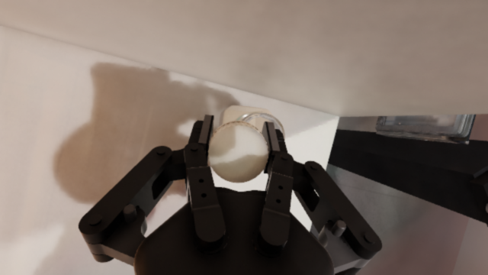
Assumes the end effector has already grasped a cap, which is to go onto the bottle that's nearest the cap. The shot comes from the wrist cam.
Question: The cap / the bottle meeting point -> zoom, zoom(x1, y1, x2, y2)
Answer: zoom(150, 50, 290, 190)
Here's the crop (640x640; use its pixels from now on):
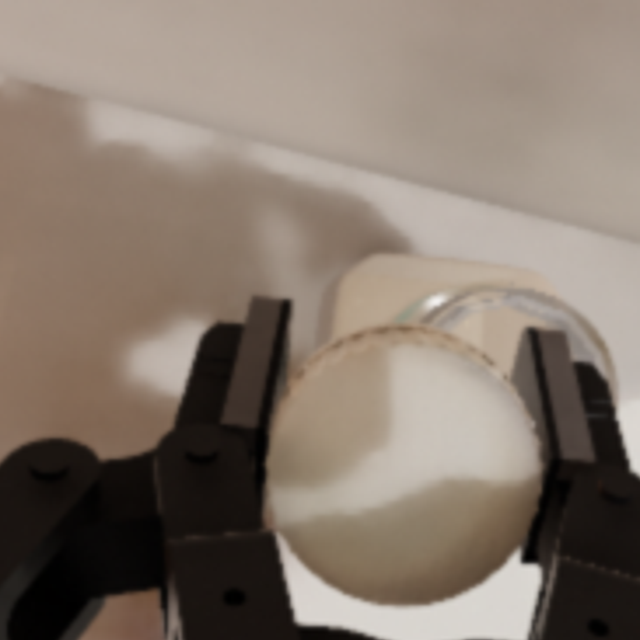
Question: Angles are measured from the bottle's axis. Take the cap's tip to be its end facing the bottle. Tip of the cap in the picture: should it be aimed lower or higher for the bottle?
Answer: lower
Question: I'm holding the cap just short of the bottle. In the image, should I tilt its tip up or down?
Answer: Down
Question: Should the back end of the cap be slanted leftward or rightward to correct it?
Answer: It should be slanted rightward.
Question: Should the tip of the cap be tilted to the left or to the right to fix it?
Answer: The tip should be tilted to the left.
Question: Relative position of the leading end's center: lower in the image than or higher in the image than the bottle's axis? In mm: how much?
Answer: lower, 7.1 mm
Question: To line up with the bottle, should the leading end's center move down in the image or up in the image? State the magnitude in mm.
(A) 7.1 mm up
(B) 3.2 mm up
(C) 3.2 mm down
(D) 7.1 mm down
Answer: A
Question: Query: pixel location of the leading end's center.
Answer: x=399, y=449
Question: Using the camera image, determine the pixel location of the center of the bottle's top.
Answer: x=511, y=397
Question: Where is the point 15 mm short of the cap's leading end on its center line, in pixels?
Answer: x=404, y=472
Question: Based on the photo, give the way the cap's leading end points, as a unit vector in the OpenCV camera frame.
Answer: [-0.07, -0.18, 0.98]
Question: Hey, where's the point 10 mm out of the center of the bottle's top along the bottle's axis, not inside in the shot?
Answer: x=524, y=402
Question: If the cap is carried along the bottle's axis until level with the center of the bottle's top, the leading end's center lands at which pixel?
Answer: x=391, y=439
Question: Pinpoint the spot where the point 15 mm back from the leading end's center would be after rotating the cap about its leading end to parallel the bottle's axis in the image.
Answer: x=410, y=461
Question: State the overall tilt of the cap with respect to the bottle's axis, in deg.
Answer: 7.0°
